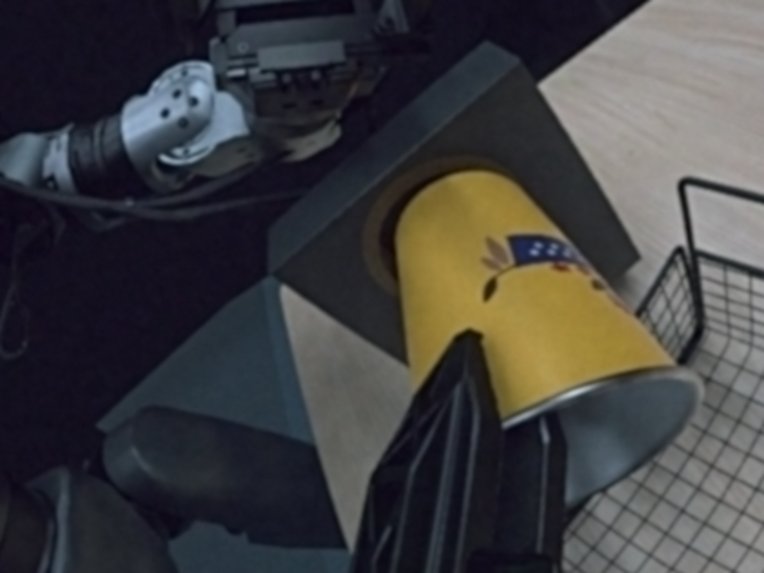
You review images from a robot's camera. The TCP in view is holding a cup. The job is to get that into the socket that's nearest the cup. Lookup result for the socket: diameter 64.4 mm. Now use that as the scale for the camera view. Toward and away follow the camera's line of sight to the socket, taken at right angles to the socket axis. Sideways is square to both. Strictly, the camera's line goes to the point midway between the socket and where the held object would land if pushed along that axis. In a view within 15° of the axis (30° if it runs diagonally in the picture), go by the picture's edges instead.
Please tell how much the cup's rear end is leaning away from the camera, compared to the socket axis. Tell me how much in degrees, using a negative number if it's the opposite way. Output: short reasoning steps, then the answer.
If it were straight, the cup would be seen about 39° from end-on
It's seen about 41° from end-on
Its rear end leans 41 - 39 = 2° further from the camera, so its leading end points nearer to the camera
Answer: 2
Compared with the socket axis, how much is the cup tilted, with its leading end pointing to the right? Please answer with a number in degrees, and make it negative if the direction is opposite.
5
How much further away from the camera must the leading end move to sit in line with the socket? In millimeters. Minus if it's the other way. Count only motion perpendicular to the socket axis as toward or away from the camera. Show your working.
Leading end at (463, 228), socket at (449, 236)
Gap along the axis ≈ 7.5 mm
Pushed straight in, it lands at (458, 219)
Its miss has a component of 9.8 px nearer to the camera
Scale that way ≈ 1.78 px/mm
Offset = 9.8 / 1.78 = 5.5 mm
Answer: 5.5
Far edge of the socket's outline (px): (476, 280)
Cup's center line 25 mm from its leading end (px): (481, 266)
